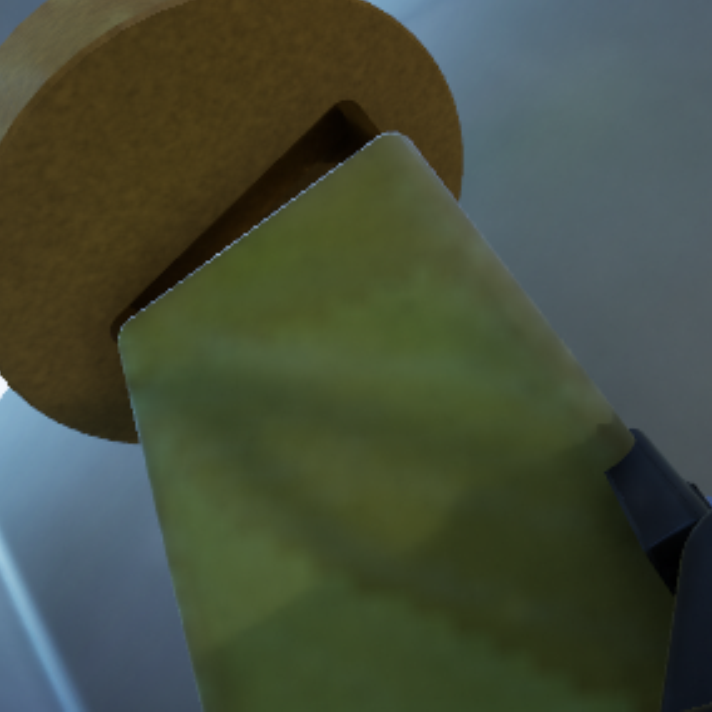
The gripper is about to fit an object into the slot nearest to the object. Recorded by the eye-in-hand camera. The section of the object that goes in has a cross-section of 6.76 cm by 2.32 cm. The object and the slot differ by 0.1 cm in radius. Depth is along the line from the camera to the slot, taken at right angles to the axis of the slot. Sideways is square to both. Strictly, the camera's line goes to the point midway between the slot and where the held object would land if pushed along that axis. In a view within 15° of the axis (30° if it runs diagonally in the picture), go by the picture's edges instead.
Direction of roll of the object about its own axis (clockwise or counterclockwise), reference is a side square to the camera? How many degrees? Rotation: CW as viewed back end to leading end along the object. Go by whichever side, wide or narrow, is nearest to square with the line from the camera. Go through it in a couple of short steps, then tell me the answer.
Across its leading end, its midline runs from (149, 341) to (409, 150)
Square to the camera, that would run from (122, 322) to (420, 177)
So it's rolled about 17° counterclockwise
=> Counterclockwise, 17°
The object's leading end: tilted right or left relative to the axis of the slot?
Right
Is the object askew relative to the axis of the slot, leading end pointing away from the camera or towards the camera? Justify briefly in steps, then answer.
If it were straight, the object would be seen about 40° from end-on
It's seen about 51° from end-on
Its back end leans 51 - 40 = 11° away from the camera, so its leading end points towards the camera
=> Towards
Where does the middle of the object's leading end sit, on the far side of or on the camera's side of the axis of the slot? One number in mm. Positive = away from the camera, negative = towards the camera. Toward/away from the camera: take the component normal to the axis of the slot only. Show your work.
Leading end at (278, 246), slot at (264, 240)
Gap along the axis ≈ 10.2 mm
Pushed straight in, it lands at (258, 223)
Its miss has a component of 16.9 px towards the camera
Scale that way ≈ 3.67 px/mm
Offset = 16.9 / 3.67 = 4.6 mm
=> -4.6
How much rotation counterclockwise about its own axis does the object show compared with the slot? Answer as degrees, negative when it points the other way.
0
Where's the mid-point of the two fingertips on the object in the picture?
(476, 618)
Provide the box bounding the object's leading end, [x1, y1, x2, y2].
[112, 121, 427, 356]
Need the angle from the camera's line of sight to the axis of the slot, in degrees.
39°
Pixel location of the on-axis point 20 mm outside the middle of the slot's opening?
(305, 289)
